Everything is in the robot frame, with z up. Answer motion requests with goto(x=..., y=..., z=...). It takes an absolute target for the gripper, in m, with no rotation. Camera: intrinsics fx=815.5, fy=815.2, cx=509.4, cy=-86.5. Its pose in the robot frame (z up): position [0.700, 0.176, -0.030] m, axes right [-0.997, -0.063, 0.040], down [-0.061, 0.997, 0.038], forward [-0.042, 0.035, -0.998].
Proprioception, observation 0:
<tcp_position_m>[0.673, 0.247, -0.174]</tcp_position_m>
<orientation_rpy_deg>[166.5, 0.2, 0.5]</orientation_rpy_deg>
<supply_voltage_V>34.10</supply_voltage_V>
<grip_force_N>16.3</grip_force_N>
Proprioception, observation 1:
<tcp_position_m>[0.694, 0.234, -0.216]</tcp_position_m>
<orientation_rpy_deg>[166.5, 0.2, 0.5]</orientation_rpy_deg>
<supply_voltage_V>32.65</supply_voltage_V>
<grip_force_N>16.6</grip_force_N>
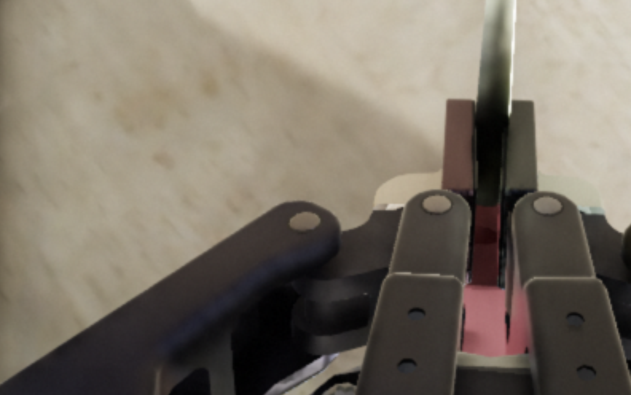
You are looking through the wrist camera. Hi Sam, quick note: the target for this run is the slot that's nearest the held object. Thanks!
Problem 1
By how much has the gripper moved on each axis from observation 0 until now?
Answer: [0.021, -0.013, -0.042]
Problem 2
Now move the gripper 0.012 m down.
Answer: goto(x=0.694, y=0.234, z=-0.228)
